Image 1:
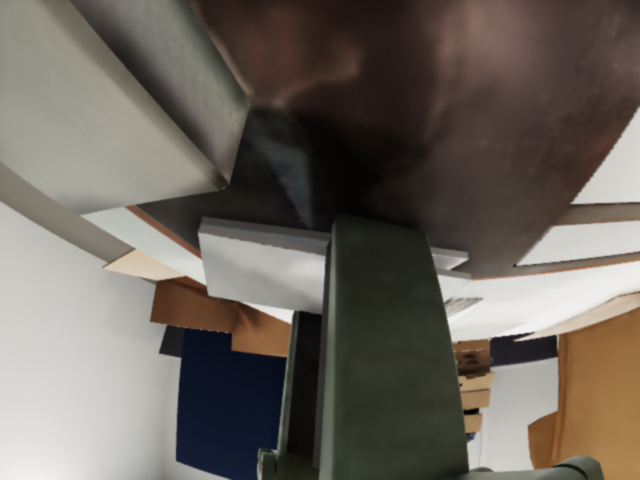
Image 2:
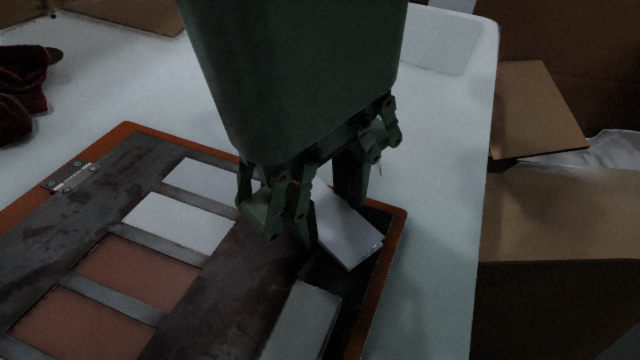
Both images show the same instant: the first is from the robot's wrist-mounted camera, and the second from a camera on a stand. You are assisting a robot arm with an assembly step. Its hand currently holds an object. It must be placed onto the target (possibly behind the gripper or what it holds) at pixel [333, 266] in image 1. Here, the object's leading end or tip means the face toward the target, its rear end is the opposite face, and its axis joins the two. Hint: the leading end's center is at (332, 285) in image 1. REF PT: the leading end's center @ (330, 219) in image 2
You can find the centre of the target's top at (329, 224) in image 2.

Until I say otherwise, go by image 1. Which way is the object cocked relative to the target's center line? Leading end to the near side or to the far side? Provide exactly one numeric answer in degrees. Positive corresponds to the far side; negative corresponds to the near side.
13

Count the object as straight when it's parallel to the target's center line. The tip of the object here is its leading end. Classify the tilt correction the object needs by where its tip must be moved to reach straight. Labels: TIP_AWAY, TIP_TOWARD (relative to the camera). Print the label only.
TIP_TOWARD

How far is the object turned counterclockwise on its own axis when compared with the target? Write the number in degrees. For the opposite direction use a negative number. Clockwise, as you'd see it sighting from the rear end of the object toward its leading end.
-1
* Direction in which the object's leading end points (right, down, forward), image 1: [0.04, -0.80, 0.60]
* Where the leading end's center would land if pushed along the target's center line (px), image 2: (329, 224)

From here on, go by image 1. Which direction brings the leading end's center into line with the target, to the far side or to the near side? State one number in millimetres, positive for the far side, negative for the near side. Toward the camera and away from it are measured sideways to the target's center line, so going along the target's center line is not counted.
0.7
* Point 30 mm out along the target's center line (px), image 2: (333, 195)
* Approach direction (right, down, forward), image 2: [-0.06, 0.73, 0.68]
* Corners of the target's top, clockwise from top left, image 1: (199, 224), (470, 259), (413, 289), (214, 269)
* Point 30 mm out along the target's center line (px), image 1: (330, 366)
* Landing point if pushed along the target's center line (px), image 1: (332, 265)
